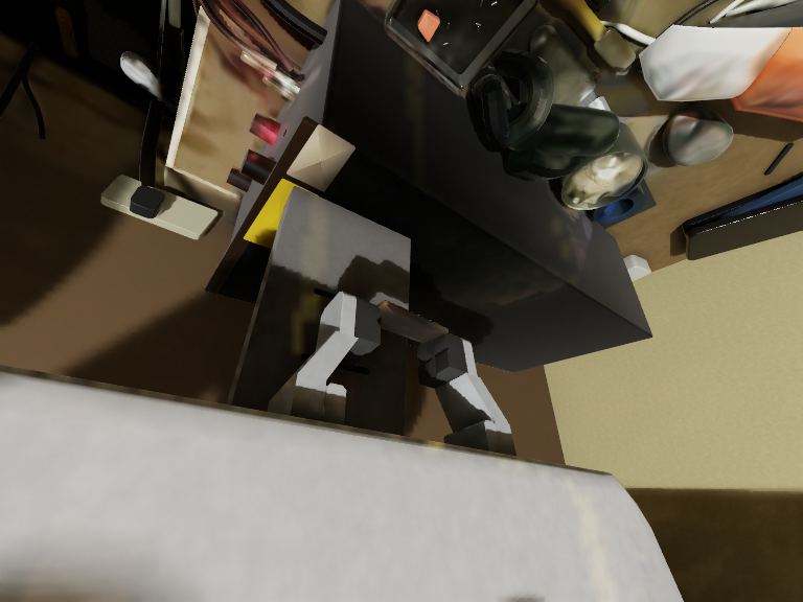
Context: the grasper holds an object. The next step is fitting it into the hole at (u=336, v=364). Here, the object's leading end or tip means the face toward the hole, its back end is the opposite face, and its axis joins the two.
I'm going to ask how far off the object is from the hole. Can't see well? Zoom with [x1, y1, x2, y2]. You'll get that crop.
[260, 220, 480, 440]
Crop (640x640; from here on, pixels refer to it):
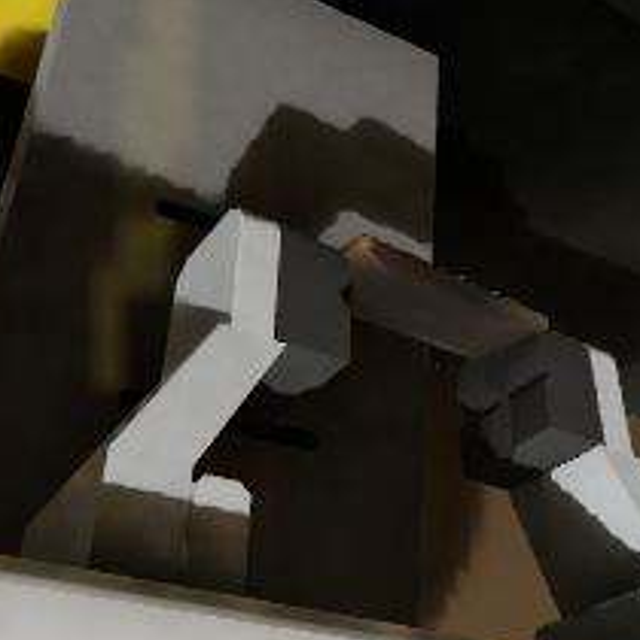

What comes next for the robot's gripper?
Swing the object's back end 4.1 degrees to the left, pivoting on its leading end. Twist it 2.3 degrees anticlockwise, as seen from its back end. Shift the object 10 mm to the left and 7 mm toward the bottom of the picture. Then slide it straight in.

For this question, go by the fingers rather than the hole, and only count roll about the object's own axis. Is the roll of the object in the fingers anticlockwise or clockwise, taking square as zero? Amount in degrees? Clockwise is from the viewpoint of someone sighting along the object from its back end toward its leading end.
0.8 degrees clockwise
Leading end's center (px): (387, 324)
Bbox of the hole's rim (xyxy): [116, 387, 317, 451]
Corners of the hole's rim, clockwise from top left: (120, 387), (317, 432), (315, 451), (116, 408)
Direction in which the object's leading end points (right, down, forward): [-0.60, 0.39, 0.69]
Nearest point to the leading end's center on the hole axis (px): (317, 360)
